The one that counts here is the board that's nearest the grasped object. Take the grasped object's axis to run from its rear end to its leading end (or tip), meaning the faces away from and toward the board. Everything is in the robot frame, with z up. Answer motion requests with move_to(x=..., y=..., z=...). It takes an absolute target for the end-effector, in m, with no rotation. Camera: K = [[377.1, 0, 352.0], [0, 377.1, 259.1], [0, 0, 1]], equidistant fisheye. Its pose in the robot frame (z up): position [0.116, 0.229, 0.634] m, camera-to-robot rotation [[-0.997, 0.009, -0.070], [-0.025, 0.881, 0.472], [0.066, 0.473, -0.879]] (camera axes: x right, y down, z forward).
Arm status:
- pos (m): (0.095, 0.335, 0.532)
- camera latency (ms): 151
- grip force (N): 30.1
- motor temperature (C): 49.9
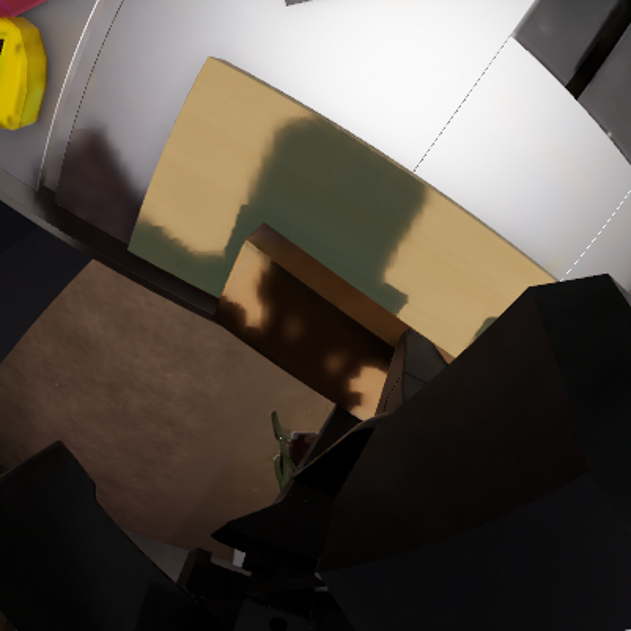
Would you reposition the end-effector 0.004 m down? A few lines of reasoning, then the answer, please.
Now at (0.095, 0.335, 0.532)
Move by (0.000, 0.000, -0.004)
x: 0.095 + 0.000 = 0.095
y: 0.335 + 0.000 = 0.335
z: 0.532 - 0.004 = 0.528
Final answer: move_to(x=0.095, y=0.335, z=0.528)
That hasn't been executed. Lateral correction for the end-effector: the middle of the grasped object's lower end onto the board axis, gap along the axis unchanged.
move_to(x=0.069, y=0.338, z=0.532)
